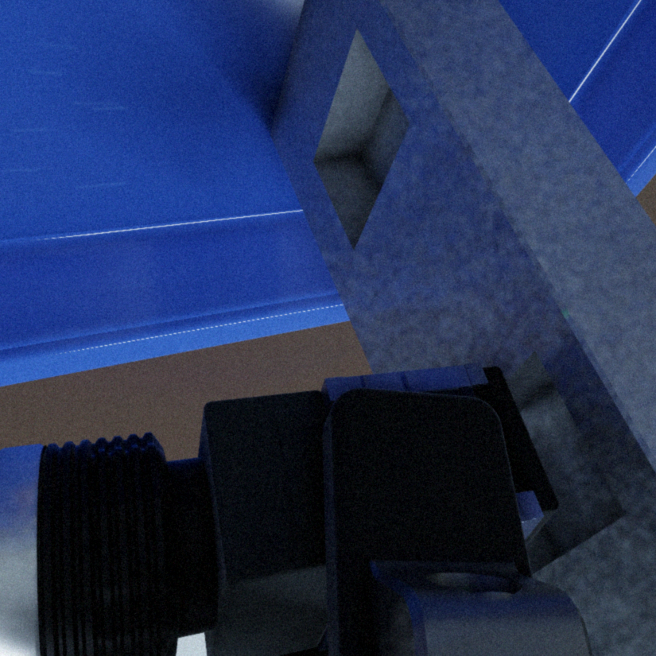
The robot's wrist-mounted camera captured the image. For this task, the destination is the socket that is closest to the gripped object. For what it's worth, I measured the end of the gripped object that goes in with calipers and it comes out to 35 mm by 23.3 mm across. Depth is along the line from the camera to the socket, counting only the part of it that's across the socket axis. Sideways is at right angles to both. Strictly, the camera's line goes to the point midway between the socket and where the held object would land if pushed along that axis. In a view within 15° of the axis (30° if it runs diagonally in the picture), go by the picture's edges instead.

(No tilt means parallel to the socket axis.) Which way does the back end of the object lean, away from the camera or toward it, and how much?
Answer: Away from the camera, 4 degrees.

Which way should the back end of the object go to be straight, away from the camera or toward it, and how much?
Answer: Toward the camera, 4 degrees.

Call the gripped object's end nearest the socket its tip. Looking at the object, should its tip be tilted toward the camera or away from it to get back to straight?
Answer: away

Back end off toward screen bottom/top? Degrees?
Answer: Toward screen top, 9°

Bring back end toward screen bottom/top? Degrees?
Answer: Toward screen bottom, 9°

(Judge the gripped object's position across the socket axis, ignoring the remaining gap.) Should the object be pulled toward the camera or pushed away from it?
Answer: pulled

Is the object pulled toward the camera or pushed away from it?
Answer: pushed

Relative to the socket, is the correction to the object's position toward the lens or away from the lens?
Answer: Toward the lens

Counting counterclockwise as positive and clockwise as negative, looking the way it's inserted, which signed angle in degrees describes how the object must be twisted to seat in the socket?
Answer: -8°

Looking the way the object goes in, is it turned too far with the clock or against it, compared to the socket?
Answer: Against it
